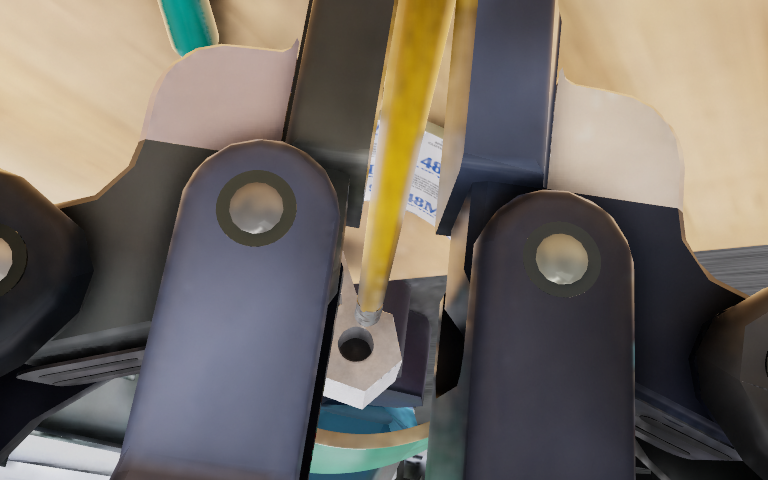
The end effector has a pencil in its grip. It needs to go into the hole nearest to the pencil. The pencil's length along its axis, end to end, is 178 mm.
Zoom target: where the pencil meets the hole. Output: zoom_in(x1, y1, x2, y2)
zoom_in(320, 300, 430, 410)
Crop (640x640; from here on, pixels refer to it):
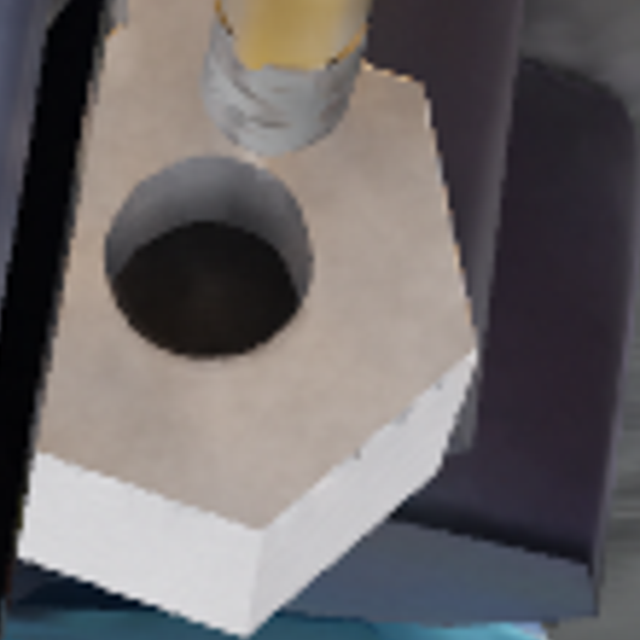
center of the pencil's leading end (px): x=276, y=82
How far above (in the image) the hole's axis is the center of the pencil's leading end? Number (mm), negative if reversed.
1.3
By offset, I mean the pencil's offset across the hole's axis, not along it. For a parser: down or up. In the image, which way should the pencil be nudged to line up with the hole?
down
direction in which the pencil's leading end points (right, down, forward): [-0.07, 0.38, 0.92]
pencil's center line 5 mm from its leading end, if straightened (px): x=279, y=55
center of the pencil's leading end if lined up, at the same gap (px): x=223, y=106
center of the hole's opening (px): x=210, y=257
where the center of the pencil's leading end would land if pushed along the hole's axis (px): x=257, y=236
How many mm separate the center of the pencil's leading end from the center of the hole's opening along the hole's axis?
Hard to tell from nearly end-on: probably 29 to 55 mm. A look from the side would settle it.
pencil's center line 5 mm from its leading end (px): x=281, y=54
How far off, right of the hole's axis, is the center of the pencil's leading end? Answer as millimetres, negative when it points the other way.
2.7
